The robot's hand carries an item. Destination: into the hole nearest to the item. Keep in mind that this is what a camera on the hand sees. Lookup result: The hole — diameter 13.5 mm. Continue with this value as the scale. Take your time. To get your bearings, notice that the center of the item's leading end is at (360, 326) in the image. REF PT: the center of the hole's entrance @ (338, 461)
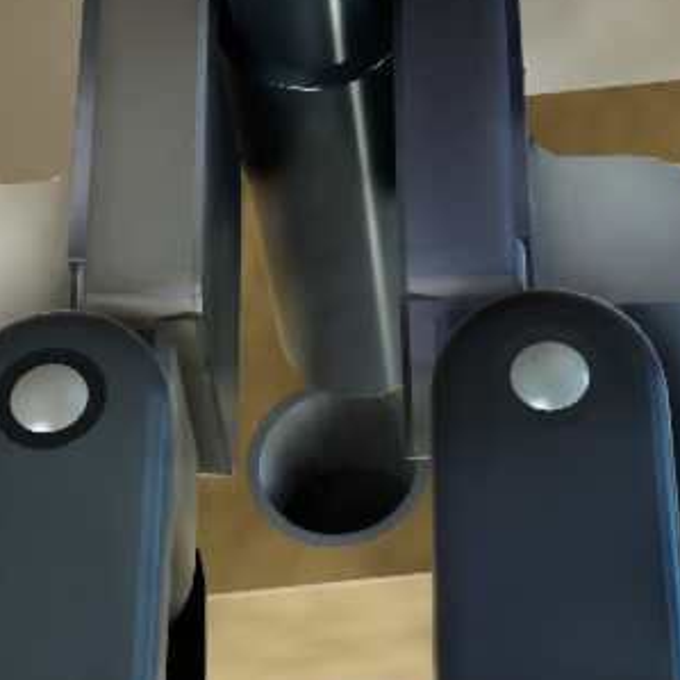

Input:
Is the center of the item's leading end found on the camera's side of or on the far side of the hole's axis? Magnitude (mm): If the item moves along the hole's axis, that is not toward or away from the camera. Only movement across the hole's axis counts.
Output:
Camera's side, 5.3 mm
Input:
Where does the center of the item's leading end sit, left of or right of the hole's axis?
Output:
Right
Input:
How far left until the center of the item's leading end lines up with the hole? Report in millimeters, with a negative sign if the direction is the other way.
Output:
3.5
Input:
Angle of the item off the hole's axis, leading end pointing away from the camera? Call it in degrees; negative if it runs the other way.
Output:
3
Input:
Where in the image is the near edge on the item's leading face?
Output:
(372, 398)
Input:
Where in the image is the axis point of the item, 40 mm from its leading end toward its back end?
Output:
(314, 27)
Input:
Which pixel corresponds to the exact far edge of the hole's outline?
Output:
(326, 392)
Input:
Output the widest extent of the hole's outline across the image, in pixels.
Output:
159 px
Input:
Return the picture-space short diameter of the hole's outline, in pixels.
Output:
141 px
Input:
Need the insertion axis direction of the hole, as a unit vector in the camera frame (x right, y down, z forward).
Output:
[0.06, 0.60, 0.80]
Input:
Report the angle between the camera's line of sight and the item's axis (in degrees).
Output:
27 degrees
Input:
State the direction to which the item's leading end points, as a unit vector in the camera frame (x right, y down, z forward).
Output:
[0.05, 0.56, 0.83]
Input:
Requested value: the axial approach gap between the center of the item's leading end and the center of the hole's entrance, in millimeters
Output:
30.5 mm
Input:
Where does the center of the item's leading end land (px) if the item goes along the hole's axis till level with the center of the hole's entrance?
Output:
(388, 510)
